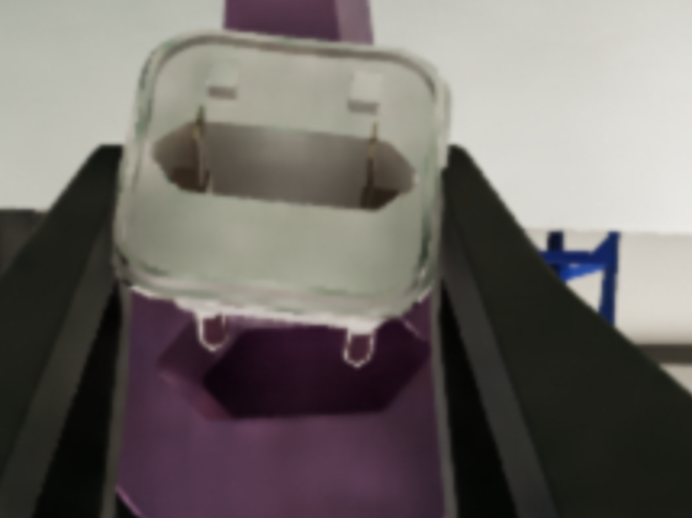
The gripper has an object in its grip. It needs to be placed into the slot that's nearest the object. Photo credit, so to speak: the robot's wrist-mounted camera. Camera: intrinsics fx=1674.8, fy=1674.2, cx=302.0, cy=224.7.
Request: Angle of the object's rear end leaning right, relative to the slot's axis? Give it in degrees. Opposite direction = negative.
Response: 9

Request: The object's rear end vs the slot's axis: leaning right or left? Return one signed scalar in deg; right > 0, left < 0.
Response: 9

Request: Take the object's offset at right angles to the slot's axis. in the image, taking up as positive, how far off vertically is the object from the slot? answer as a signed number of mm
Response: +0.7 mm

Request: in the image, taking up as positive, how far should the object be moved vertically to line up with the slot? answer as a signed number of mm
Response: -0.7 mm

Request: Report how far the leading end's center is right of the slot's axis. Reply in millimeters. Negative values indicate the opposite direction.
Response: 0.1

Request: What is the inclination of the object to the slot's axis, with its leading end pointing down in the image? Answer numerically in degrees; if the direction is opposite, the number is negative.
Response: 22

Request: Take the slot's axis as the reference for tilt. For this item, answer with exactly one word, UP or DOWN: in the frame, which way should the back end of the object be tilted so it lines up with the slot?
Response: DOWN
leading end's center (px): (285, 348)
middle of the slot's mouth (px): (291, 358)
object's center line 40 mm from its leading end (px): (283, 165)
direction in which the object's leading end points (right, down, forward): [0.00, 0.53, 0.85]
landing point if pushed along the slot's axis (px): (292, 352)
